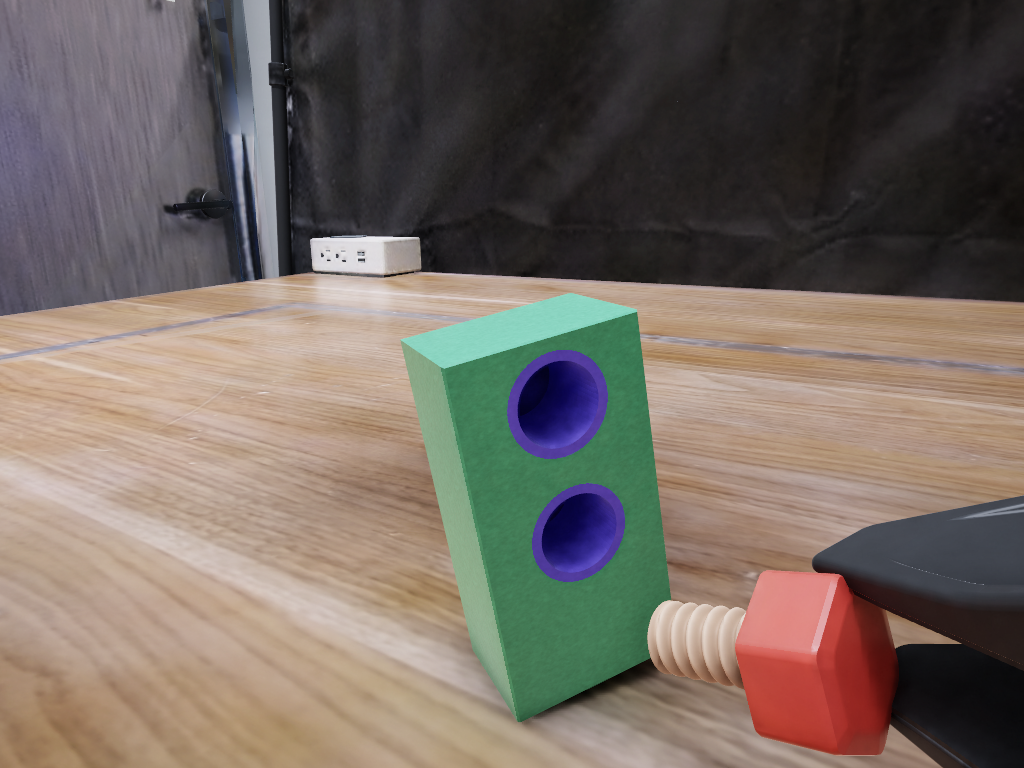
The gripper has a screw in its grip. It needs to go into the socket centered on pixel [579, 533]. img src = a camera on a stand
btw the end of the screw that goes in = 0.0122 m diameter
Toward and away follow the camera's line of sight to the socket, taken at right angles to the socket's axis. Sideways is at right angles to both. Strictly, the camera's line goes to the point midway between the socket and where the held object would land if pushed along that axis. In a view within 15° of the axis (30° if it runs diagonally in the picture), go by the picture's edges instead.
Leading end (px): [665, 636]
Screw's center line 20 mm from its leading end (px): [770, 651]
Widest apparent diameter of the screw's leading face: 73 px
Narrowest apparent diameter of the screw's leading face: 43 px
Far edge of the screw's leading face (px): [683, 652]
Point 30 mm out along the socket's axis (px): [672, 612]
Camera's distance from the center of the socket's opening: 14.2 cm
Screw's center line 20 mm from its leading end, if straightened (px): [744, 709]
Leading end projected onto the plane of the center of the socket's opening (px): [600, 576]
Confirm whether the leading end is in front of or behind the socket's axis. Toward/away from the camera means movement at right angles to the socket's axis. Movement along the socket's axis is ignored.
Behind
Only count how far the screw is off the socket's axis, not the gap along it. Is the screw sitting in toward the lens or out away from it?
out
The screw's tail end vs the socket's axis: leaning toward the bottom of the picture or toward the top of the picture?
Up
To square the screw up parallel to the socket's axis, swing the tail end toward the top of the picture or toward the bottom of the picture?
Down
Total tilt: 28°
